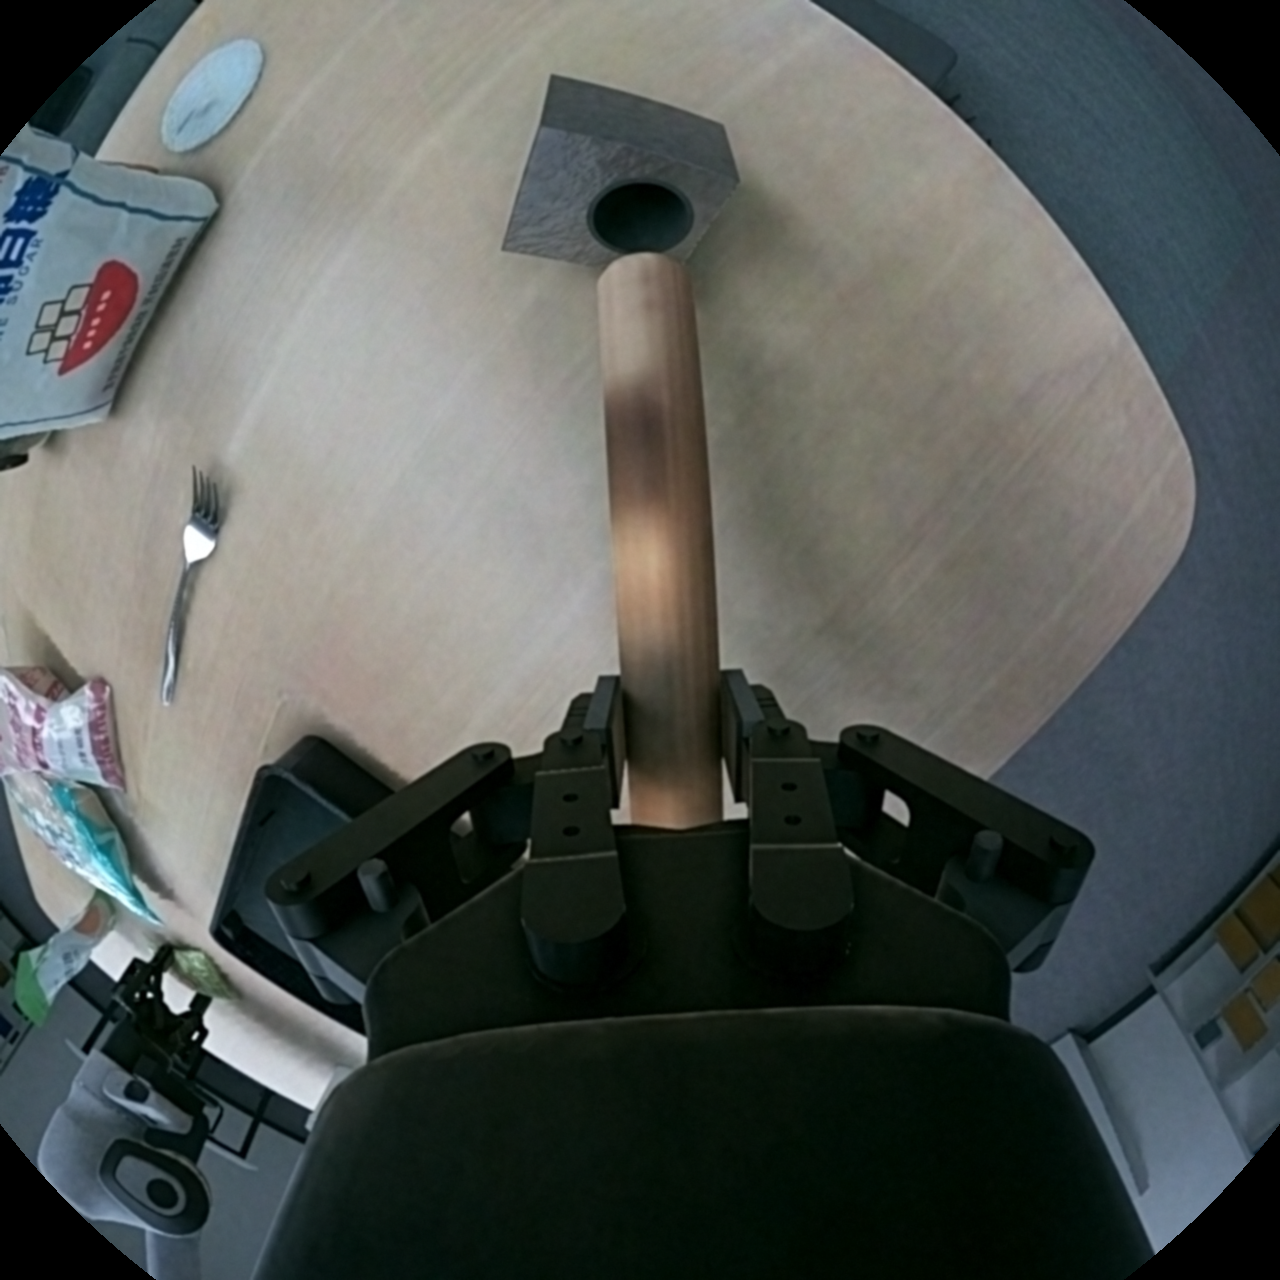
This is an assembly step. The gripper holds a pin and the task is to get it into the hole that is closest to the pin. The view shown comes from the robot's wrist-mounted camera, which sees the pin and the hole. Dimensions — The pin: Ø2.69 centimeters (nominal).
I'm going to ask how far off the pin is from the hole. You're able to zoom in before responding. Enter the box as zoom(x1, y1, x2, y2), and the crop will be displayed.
zoom(320, 60, 890, 630)
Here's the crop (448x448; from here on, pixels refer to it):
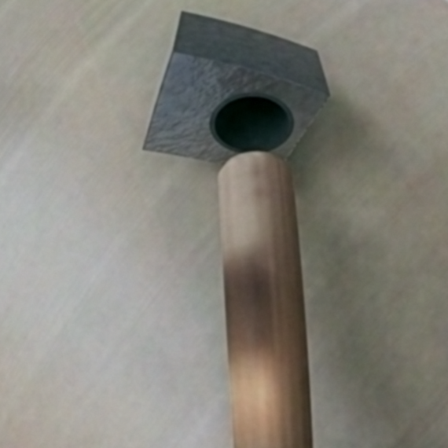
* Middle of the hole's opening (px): x=251, y=124
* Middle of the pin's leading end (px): x=254, y=166
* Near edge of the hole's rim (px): x=250, y=96
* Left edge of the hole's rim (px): x=214, y=127
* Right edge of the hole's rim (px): x=289, y=123
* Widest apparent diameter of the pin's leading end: 66 px
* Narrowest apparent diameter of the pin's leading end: 31 px
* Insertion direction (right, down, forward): [-0.03, -0.99, 0.16]
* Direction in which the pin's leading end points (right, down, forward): [-0.06, -0.99, -0.13]
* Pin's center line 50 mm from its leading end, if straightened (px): x=260, y=274
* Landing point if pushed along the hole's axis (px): x=252, y=134

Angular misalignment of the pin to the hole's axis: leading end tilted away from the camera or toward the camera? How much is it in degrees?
Toward, 17°

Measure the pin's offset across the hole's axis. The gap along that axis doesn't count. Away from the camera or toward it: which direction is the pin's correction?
Toward the camera.

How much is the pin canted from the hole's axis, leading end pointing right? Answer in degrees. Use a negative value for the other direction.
-1

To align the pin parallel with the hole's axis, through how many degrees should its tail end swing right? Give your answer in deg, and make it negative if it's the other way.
-1
